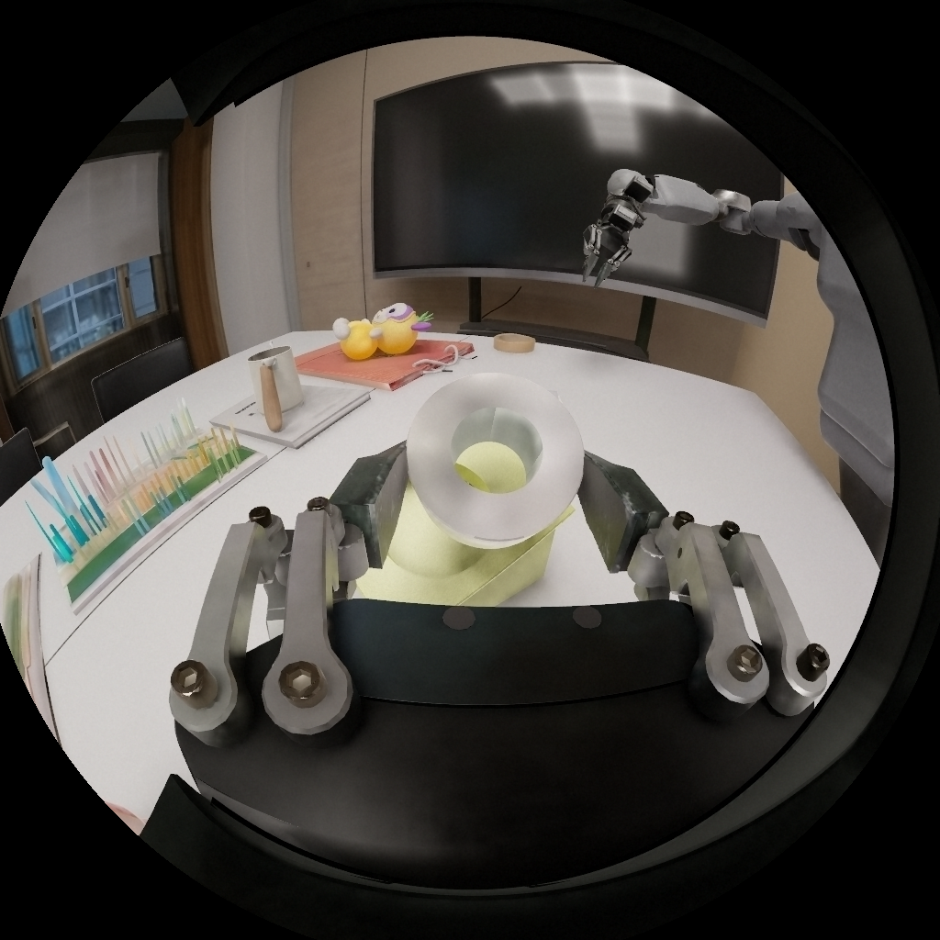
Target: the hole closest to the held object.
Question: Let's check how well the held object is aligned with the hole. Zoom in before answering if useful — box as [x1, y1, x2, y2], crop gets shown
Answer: [250, 350, 600, 700]
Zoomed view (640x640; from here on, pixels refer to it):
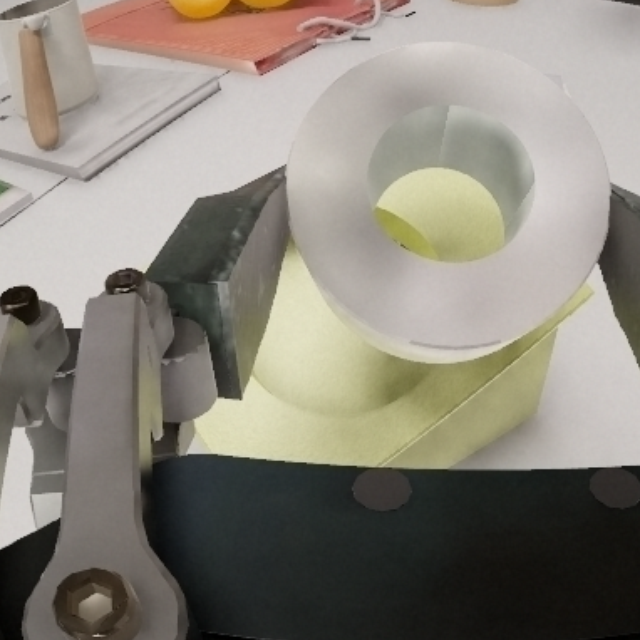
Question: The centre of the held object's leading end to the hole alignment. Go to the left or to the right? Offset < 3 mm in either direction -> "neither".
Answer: left
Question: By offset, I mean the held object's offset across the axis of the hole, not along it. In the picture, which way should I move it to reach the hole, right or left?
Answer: left
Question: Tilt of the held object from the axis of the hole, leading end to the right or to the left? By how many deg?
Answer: right, 1°
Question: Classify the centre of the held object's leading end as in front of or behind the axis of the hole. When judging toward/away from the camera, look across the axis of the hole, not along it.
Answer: behind
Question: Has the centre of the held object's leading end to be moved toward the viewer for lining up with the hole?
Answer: yes
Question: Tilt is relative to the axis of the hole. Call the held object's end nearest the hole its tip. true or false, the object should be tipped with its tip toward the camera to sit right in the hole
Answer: true
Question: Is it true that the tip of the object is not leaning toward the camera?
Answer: Yes
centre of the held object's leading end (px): [437, 230]
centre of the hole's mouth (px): [337, 303]
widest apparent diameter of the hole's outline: 224 px
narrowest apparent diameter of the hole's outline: 214 px
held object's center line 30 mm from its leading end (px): [450, 184]
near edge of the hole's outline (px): [332, 416]
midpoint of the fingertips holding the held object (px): [443, 179]
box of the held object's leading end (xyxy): [305, 112, 566, 363]
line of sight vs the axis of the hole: 16°
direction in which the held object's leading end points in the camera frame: [-0.03, 0.30, 0.95]
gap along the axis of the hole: 34.2 mm
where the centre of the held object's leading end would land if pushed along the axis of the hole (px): [427, 275]
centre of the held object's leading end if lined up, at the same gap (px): [329, 262]
